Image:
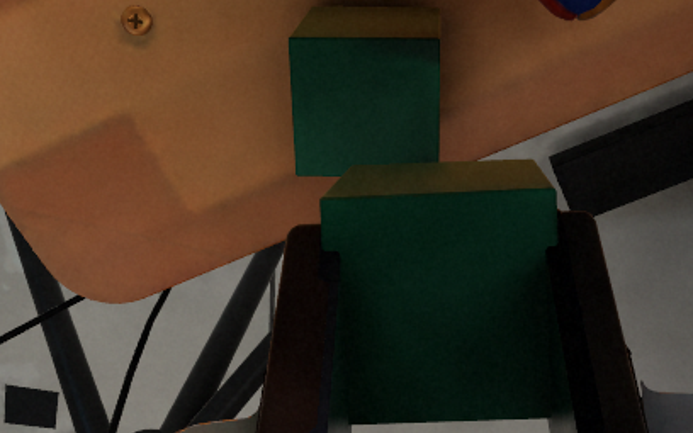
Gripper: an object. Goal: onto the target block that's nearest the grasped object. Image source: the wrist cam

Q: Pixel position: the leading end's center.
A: (445,252)

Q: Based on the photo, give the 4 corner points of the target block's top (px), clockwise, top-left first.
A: (286,36), (440,38), (439,178), (294,177)

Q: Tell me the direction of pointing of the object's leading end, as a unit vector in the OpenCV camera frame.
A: [0.00, -0.07, 1.00]

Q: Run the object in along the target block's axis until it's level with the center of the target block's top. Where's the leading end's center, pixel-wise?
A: (445,162)

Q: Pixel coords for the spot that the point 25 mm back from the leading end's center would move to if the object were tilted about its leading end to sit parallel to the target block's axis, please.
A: (446,347)

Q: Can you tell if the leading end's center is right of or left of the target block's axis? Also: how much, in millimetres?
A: Right, 17.0 mm

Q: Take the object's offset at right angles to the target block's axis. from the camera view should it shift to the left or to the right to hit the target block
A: to the left

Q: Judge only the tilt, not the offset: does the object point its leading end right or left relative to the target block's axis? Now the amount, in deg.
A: Right, 3 degrees

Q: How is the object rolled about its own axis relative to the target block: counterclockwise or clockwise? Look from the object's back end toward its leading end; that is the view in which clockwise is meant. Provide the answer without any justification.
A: Counterclockwise

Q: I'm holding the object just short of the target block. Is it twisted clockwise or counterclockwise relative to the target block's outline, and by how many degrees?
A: Counterclockwise, 3 degrees.

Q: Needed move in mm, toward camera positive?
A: 9.3 mm

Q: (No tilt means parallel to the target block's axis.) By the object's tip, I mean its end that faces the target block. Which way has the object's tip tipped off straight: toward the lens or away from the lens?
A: Away from the lens, by 15°.

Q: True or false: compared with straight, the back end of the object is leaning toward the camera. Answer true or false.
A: true
